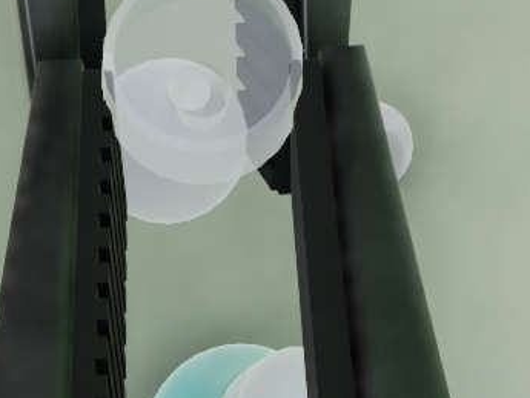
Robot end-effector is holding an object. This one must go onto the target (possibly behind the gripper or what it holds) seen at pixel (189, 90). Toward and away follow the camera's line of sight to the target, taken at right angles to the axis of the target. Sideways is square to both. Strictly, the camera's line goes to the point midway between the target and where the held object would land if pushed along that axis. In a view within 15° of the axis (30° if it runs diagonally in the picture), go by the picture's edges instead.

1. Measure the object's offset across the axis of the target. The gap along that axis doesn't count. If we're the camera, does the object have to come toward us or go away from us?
away from us

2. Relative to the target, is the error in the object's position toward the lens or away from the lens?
Toward the lens

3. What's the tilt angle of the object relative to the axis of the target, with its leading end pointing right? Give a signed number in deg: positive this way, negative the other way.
7

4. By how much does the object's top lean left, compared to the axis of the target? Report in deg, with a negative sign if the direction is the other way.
7
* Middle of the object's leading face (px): (201, 106)
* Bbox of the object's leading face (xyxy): [175, 82, 227, 131]
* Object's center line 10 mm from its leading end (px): (201, 77)
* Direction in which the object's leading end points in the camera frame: [0.05, 0.26, 0.96]

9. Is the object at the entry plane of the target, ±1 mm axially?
No
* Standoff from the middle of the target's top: 8.2 mm
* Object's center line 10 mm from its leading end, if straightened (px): (214, 80)
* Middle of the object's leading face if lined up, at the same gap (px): (199, 69)
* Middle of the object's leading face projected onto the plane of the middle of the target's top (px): (191, 126)
